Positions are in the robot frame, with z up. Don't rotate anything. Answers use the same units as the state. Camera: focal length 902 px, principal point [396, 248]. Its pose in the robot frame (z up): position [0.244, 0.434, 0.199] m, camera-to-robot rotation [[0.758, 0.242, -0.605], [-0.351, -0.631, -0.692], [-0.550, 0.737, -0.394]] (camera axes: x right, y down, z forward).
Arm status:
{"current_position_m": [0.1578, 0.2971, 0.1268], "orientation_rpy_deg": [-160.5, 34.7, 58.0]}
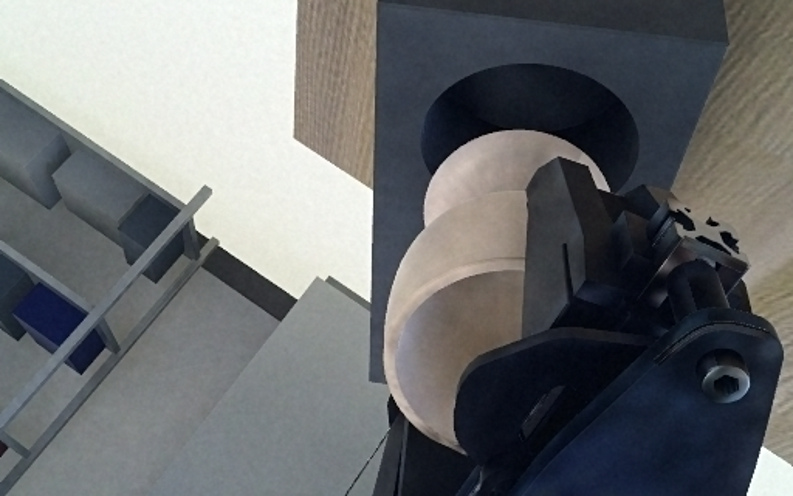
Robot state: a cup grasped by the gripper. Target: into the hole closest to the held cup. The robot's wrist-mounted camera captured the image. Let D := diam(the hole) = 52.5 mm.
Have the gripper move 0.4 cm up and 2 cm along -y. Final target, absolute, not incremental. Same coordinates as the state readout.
[0.1578, 0.2771, 0.1308]
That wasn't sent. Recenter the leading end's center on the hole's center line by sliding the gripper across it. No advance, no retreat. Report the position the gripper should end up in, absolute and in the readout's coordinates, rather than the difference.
[0.1594, 0.2986, 0.1260]
